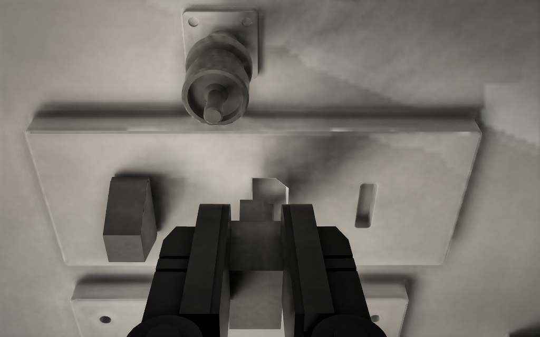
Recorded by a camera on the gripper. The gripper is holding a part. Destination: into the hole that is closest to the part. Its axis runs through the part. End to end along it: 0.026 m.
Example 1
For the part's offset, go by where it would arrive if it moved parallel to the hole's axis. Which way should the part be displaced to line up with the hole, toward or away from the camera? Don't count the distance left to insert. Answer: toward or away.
away
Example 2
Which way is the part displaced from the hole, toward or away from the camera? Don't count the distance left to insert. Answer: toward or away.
toward
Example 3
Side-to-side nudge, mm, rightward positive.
4 mm
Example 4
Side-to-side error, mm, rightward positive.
-4 mm
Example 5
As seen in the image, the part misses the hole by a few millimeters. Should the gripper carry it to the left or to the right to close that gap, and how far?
To the right, 4 mm
